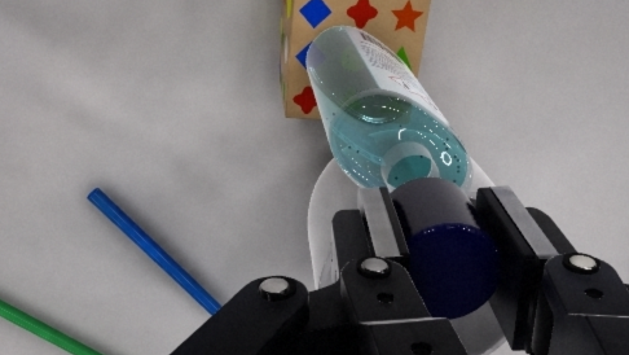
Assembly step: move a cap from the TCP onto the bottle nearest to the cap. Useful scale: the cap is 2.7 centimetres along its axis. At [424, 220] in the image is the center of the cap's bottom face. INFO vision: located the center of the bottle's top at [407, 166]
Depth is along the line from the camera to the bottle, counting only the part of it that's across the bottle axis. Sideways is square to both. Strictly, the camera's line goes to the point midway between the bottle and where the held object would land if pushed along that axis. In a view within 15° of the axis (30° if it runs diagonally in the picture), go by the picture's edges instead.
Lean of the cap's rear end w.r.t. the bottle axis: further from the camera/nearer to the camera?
nearer
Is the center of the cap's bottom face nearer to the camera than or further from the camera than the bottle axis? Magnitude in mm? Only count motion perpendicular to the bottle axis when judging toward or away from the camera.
4 mm nearer
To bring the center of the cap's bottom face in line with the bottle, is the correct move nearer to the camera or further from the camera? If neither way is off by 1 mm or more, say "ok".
further
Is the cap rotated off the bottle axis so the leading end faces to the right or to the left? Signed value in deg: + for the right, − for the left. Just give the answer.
2
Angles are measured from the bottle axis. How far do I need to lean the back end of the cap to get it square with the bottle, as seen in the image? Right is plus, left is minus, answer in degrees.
2°
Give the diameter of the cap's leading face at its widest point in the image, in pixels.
98
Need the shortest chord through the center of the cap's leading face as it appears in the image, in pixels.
84
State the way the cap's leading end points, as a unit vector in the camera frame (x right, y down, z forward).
[-0.02, -0.49, 0.87]
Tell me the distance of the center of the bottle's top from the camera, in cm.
21.0 cm
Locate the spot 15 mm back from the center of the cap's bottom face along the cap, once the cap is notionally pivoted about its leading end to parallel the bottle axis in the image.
[439, 251]
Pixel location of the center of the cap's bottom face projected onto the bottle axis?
[439, 227]
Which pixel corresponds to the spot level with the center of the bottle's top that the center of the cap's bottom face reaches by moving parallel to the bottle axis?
[394, 160]
